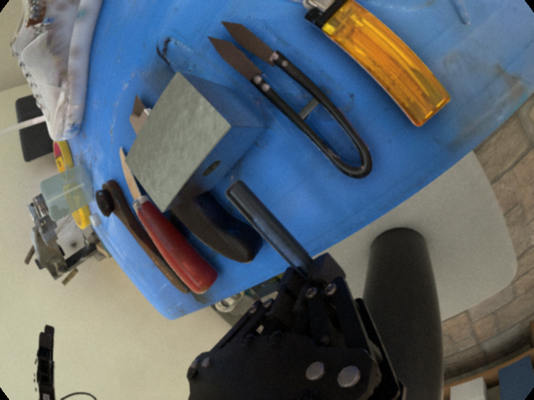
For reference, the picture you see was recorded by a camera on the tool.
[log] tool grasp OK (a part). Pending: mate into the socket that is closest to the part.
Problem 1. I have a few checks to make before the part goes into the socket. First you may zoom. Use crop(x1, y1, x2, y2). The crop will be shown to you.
crop(160, 120, 330, 290)
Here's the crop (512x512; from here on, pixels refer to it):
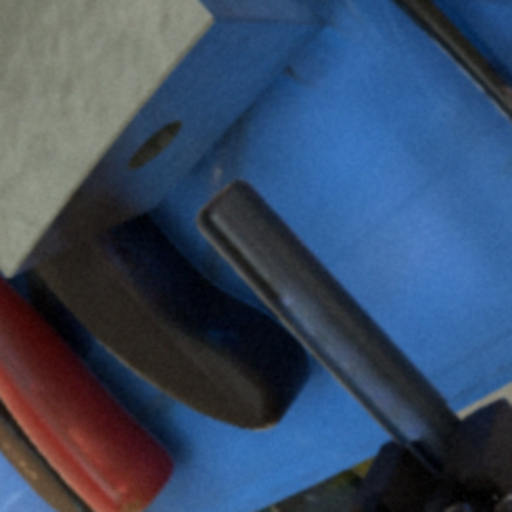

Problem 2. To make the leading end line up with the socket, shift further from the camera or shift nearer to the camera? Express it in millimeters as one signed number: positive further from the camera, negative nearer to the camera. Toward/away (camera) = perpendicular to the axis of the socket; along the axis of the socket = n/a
7.6

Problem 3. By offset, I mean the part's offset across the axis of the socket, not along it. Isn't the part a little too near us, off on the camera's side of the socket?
Yes

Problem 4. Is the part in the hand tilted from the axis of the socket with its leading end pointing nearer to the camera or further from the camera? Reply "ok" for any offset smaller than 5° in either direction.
Nearer

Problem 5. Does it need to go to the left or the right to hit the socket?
left

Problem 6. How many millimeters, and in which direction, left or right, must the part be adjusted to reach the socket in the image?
2.0 mm, left

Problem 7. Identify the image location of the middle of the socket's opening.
(155, 145)

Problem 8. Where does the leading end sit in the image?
(216, 195)

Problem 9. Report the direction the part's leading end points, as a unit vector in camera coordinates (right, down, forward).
[-0.66, -0.74, -0.14]

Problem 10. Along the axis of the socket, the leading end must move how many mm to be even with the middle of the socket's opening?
14.1 mm

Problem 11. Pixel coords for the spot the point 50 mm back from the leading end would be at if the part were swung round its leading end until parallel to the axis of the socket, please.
(431, 433)
